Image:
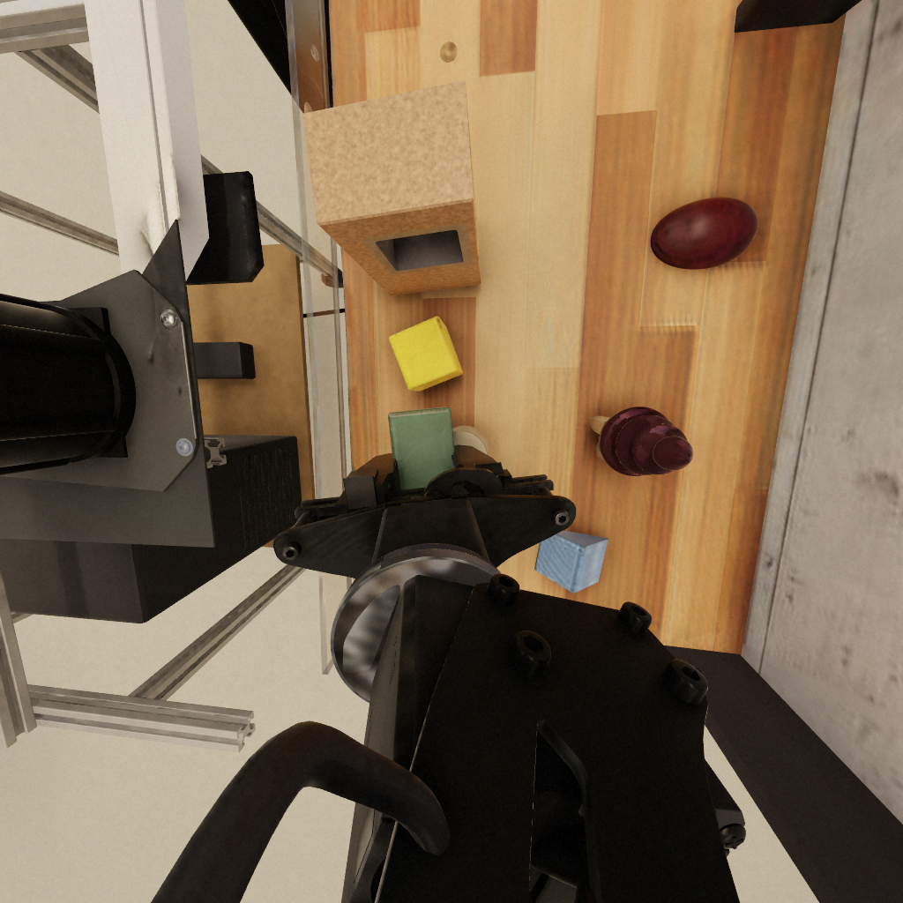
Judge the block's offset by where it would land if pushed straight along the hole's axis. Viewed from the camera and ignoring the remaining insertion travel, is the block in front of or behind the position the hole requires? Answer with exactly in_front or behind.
behind
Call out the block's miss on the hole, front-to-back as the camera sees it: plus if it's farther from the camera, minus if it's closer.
+17.0 mm
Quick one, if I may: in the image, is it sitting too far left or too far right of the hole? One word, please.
left
